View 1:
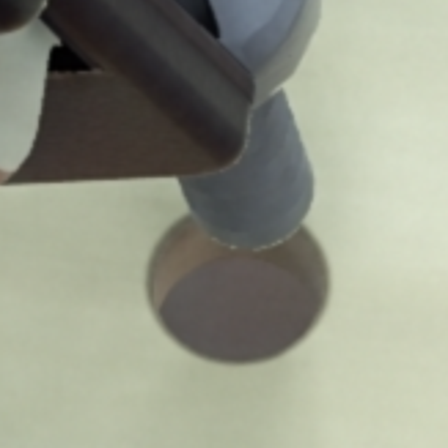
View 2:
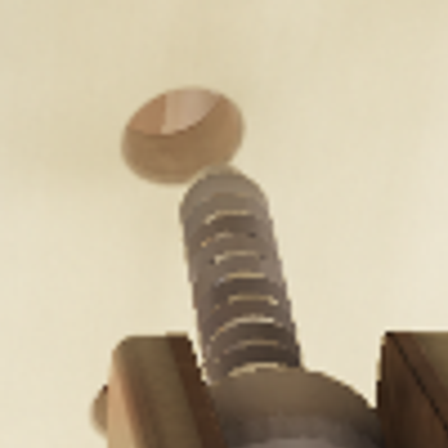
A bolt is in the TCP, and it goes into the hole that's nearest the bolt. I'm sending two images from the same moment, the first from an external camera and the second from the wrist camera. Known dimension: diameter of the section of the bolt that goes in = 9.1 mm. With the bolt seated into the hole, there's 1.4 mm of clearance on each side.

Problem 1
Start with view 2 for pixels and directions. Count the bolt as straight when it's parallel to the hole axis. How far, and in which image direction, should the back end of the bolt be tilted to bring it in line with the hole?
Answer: 5° to the right
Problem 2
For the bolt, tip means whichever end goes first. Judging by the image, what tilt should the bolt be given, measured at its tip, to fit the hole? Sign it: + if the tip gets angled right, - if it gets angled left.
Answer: -5°
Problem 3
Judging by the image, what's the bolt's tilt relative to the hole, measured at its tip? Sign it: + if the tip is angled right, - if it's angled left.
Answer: 5°
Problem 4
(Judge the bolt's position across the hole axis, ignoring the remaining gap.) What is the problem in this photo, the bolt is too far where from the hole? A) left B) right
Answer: B
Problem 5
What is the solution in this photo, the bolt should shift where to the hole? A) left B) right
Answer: A
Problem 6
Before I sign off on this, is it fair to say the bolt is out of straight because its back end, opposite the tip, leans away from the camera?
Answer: No
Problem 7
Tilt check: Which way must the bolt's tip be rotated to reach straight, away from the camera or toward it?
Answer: The tip must be rotated 9° toward the camera.
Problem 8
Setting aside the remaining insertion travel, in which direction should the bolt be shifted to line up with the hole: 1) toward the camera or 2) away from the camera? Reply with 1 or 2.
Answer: 1
